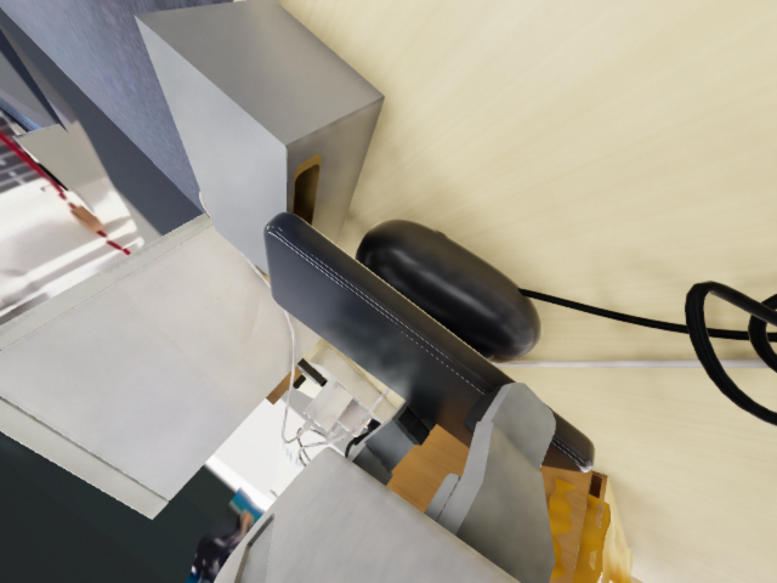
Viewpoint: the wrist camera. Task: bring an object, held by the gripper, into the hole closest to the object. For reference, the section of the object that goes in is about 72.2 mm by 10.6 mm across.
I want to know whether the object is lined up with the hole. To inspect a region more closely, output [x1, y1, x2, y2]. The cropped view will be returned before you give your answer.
[130, 80, 540, 490]
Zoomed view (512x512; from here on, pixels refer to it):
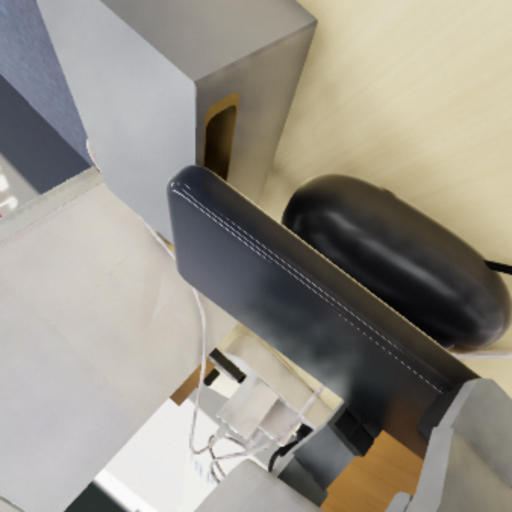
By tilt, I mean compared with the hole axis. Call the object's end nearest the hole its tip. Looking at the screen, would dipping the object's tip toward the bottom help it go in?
No
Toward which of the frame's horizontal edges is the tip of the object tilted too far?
Toward the bottom edge
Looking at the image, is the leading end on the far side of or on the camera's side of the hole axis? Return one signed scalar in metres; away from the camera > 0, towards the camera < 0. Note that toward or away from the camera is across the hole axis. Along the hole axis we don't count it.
-0.0059
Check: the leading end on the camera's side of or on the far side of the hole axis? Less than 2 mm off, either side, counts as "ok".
camera's side
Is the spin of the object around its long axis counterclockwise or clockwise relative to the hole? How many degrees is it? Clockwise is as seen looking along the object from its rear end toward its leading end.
clockwise, 0.5°
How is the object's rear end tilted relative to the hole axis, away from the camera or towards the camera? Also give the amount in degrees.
away, 0.2°
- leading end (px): (179, 226)
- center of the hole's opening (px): (214, 186)
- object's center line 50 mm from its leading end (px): (292, 312)
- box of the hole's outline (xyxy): [200, 101, 237, 240]
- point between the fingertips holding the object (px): (413, 401)
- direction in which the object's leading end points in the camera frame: [-0.80, -0.60, -0.02]
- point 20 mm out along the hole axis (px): (255, 221)
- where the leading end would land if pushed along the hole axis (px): (173, 221)
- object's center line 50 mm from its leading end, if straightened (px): (286, 319)
